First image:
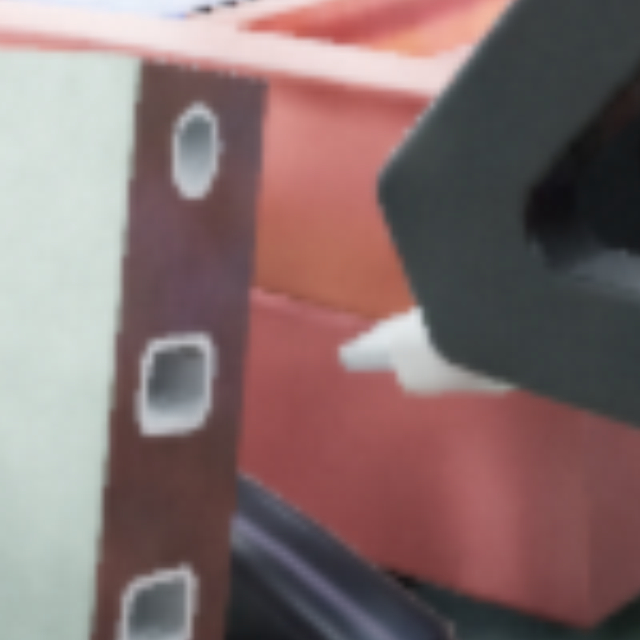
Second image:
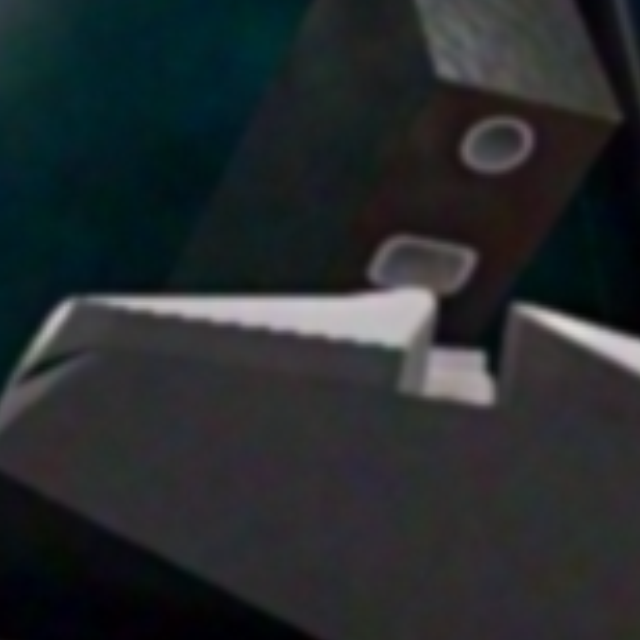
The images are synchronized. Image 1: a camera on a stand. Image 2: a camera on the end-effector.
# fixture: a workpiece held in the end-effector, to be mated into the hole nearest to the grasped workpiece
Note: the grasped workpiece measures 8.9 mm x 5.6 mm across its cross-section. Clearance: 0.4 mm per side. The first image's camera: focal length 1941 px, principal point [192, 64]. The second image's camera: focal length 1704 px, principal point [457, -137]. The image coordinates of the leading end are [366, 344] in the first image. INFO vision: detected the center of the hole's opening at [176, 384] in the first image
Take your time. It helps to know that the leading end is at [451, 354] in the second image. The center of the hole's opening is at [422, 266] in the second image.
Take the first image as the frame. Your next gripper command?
Tilt the workpiece's back end 6 degrees down in the image and 20 degrees away from the camera, pivoting on its leading end. Roll it 22 degrees clockwise, as seen from its back end. Shift the workpiece 5.2 mm down in the image and 3.5 mm away from the camera. Then guide it straight in.
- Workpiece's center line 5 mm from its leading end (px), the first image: [414, 342]
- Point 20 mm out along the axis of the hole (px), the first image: [397, 417]
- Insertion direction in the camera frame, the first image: [-0.87, -0.04, 0.50]
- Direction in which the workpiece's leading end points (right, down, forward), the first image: [-0.67, 0.13, 0.73]
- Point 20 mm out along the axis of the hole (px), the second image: [457, 407]
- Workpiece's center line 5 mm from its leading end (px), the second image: [449, 383]
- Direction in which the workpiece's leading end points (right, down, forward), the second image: [0.03, -0.32, 0.95]
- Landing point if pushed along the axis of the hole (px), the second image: [419, 228]
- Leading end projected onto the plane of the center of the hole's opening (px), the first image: [164, 318]
